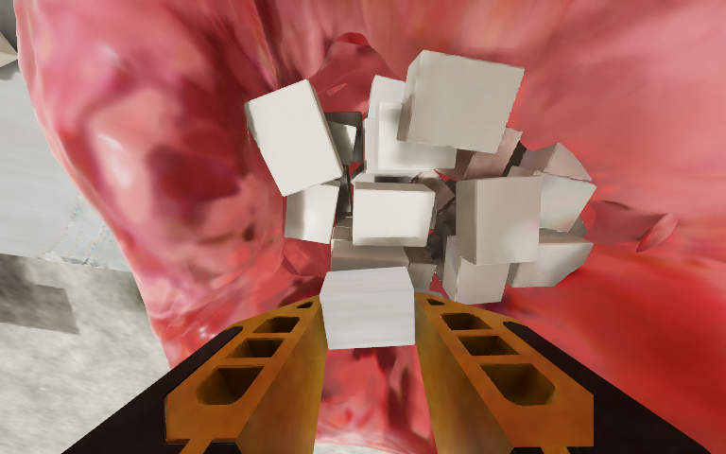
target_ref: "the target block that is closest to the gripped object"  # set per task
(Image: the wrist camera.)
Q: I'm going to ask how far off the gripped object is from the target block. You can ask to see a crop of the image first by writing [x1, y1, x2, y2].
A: [310, 210, 470, 370]
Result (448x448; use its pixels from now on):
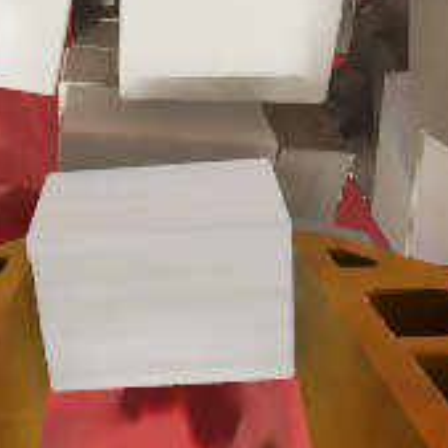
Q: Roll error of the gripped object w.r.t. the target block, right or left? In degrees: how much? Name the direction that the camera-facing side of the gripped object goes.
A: 10 degrees left
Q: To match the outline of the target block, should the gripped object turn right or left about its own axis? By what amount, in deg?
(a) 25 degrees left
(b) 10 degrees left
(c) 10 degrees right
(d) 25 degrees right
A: c
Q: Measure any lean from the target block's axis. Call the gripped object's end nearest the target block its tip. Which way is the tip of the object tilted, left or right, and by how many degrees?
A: Right, 4 degrees
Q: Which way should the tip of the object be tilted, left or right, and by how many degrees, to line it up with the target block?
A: Left, 4 degrees
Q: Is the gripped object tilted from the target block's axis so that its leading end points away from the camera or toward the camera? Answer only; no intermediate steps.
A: away
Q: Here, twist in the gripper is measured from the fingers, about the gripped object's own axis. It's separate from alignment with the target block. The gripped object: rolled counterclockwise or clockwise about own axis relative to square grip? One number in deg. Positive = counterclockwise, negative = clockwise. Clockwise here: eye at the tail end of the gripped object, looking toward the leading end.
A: 2
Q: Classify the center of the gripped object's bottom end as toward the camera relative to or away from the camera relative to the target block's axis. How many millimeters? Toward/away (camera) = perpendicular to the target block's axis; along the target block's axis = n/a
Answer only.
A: 4 mm away
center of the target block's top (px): (163, 207)
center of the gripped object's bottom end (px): (163, 235)
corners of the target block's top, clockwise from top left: (56, 132), (281, 141), (255, 272), (53, 268)
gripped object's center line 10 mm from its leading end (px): (164, 276)
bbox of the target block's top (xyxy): [53, 132, 281, 272]
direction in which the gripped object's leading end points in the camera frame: [0.02, -0.32, 0.95]
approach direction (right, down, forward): [-0.06, -0.39, 0.92]
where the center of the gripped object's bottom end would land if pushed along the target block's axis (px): (162, 225)
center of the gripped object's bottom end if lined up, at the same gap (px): (164, 216)
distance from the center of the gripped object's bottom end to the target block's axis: 4 mm
